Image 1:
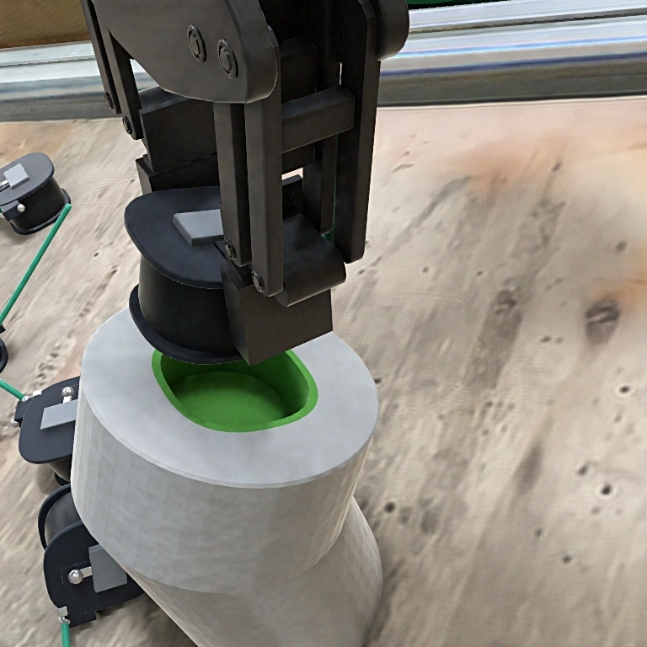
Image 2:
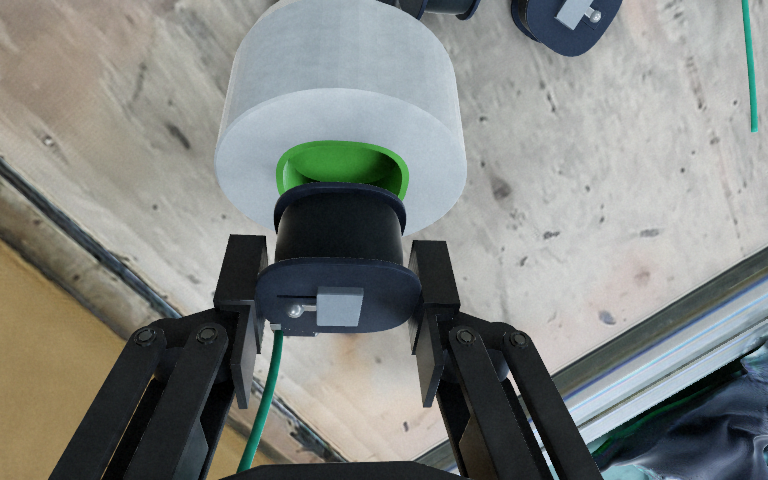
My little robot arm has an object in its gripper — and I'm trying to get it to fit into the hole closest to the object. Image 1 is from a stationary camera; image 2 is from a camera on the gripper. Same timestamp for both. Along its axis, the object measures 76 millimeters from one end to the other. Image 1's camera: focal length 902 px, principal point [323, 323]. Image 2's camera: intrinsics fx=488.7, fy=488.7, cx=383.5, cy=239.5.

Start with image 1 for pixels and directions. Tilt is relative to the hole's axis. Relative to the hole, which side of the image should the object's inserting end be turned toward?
Left
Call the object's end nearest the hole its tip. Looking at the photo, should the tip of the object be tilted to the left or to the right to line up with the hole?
To the left.
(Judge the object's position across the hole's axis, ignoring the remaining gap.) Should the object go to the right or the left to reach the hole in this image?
The right
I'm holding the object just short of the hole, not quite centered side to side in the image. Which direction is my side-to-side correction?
Rightward.
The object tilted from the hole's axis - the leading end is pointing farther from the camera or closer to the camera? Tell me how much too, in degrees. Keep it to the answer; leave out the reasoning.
Farther, 1°
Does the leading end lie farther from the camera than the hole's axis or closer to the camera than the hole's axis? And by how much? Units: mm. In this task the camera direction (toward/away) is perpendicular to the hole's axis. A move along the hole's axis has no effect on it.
Closer, 6.1 mm
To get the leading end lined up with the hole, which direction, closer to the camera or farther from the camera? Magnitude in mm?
Farther, 6.1 mm
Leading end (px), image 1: [207, 316]
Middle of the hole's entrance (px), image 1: [235, 375]
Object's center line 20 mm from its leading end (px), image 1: [219, 236]
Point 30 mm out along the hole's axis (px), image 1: [259, 267]
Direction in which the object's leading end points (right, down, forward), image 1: [-0.19, 0.80, 0.57]
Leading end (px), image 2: [340, 222]
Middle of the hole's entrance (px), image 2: [342, 185]
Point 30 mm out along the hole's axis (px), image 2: [339, 282]
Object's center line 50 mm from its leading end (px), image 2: [334, 443]
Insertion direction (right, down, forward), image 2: [-0.02, -0.86, 0.51]
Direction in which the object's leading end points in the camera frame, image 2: [-0.03, -0.85, 0.53]
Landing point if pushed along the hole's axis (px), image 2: [342, 160]
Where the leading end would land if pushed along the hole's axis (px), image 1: [194, 384]
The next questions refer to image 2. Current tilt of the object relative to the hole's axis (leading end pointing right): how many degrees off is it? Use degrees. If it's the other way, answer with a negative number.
0
